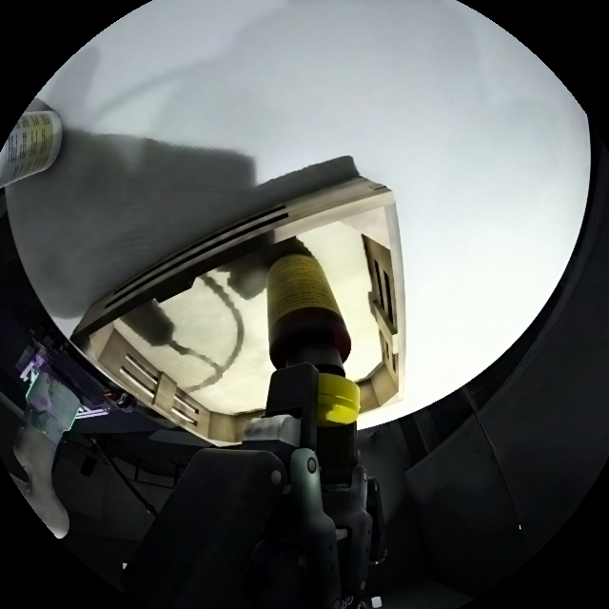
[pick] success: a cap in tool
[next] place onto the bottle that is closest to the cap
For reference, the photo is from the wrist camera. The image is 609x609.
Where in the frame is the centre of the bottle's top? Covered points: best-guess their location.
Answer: (317, 381)
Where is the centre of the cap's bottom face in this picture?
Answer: (320, 390)
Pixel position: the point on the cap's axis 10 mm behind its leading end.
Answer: (318, 408)
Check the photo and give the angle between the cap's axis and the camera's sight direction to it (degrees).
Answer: 66
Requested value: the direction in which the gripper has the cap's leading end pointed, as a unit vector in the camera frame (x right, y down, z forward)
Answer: [0.12, -0.71, 0.69]
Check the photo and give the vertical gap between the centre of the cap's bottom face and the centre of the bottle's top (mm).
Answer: 9.0
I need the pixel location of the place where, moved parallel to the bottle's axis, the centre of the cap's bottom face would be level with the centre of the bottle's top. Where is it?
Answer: (317, 376)
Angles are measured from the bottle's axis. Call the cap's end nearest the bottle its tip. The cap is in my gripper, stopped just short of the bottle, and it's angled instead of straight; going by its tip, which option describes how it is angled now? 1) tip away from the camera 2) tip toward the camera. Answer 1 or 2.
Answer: 2
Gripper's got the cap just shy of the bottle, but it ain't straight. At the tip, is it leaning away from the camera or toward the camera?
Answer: Toward
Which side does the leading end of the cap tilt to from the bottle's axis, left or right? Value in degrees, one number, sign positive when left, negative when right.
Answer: -16
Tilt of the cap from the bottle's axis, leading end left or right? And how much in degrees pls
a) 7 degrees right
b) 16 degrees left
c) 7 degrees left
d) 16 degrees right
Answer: d
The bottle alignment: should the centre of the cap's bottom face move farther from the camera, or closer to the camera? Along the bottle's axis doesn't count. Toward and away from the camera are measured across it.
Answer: Farther
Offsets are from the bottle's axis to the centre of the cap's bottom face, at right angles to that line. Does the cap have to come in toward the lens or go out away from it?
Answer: out
